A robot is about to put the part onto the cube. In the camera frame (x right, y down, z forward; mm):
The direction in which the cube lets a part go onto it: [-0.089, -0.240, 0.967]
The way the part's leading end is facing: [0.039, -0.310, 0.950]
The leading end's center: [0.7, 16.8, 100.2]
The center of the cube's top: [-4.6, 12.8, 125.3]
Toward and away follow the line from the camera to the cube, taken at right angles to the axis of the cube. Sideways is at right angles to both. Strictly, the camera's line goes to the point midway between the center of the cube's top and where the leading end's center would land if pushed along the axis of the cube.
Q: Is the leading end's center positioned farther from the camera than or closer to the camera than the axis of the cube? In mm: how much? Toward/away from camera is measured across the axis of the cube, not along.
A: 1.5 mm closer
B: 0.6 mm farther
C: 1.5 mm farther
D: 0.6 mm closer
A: A

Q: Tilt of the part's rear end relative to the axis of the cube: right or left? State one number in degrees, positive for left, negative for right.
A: 8

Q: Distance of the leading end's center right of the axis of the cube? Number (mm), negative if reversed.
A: 3.3

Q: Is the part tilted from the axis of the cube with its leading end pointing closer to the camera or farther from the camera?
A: closer
